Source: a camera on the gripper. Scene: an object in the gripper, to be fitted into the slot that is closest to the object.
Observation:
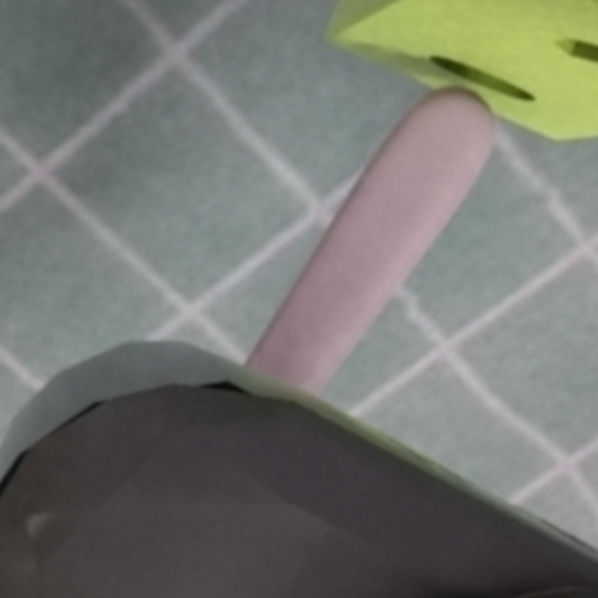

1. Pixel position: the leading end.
[476, 92]

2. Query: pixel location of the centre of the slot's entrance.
[482, 78]

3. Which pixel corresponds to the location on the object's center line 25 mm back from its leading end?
[385, 220]

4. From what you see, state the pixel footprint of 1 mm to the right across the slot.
6.5

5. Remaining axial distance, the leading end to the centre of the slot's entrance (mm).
2 mm

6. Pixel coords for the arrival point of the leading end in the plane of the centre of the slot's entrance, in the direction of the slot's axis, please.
[482, 78]

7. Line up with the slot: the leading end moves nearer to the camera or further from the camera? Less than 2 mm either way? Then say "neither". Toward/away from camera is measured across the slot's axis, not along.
neither

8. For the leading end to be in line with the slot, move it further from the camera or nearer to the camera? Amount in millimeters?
0 mm

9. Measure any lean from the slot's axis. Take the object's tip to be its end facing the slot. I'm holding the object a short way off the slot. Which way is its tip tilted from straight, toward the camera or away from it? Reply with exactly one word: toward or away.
toward

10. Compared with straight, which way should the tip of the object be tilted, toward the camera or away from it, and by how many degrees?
Away from the camera, 15°

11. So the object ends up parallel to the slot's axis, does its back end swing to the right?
yes

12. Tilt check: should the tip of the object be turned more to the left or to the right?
left

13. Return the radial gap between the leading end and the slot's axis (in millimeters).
0
